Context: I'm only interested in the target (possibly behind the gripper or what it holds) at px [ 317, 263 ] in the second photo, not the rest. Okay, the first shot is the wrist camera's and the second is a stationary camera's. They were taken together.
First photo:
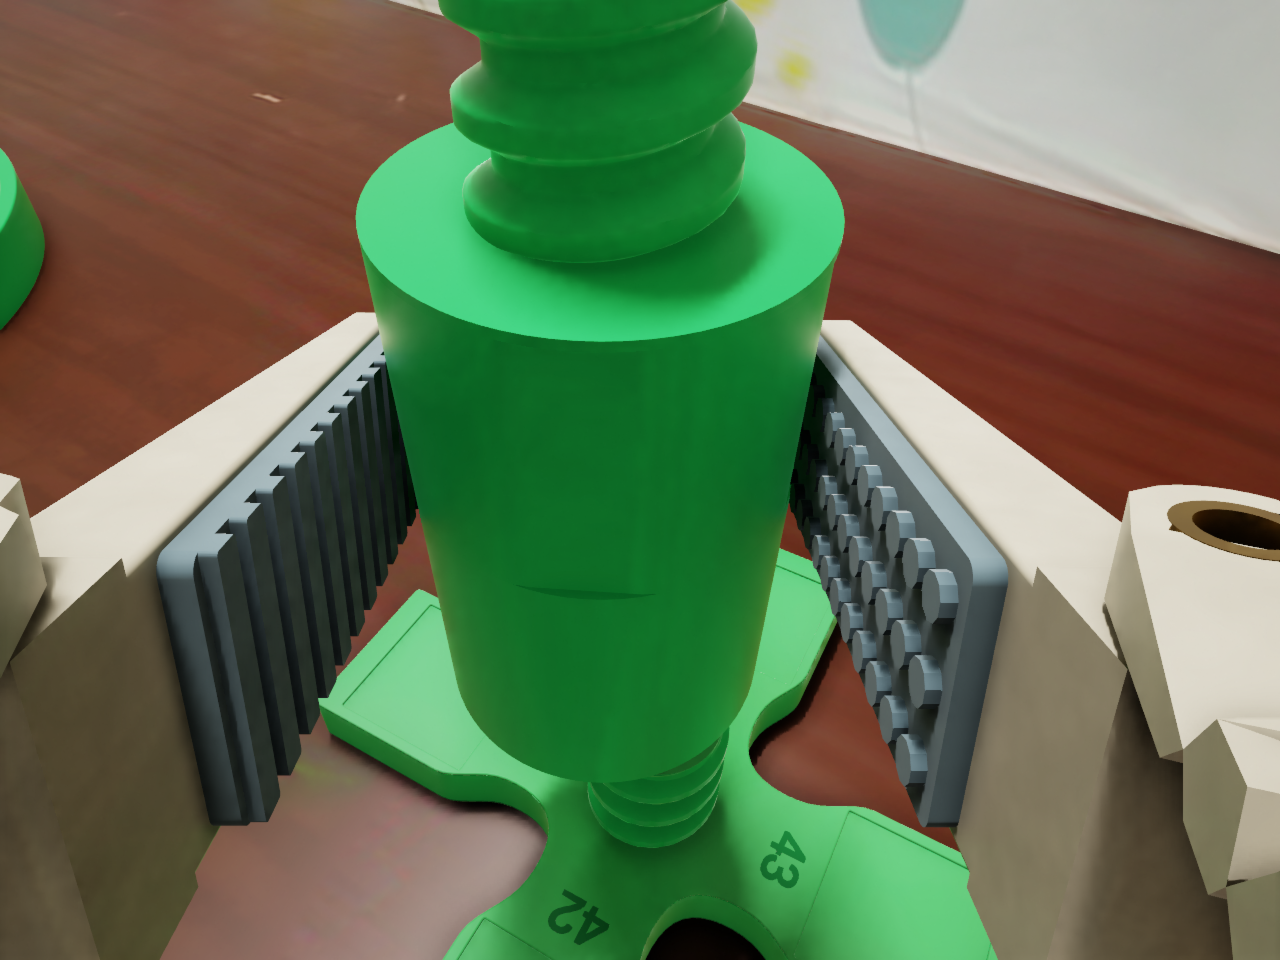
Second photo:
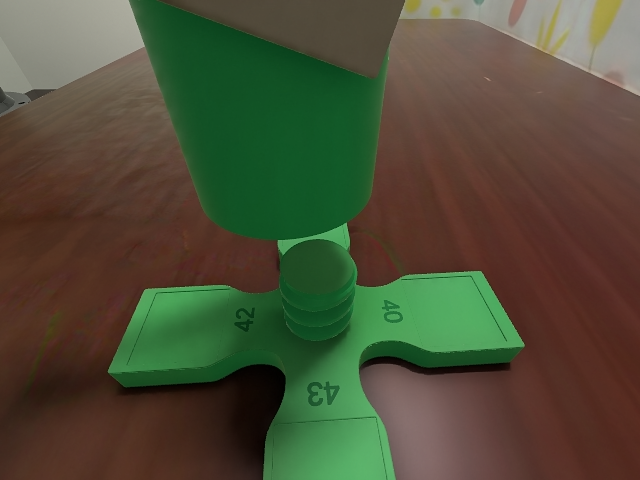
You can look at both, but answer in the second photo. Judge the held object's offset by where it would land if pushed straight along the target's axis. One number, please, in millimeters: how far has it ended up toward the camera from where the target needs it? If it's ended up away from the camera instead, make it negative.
-5.9 mm
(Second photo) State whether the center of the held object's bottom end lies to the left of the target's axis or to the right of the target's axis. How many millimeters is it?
6.6 mm left
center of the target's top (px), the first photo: x=656, y=712
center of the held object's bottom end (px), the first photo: x=605, y=641
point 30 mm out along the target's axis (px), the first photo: x=665, y=599
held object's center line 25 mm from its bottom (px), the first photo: x=604, y=520
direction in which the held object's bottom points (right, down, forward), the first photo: [-0.02, 0.71, 0.71]
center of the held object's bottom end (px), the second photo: x=287, y=182
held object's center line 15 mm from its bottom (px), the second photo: x=280, y=122
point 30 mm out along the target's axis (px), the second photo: x=314, y=174
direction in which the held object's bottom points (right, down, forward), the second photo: [0.01, 0.73, 0.68]
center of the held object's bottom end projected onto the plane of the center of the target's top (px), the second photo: x=294, y=251
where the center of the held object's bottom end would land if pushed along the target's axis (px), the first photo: x=605, y=730
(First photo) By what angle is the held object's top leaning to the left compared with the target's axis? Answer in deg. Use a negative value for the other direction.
0
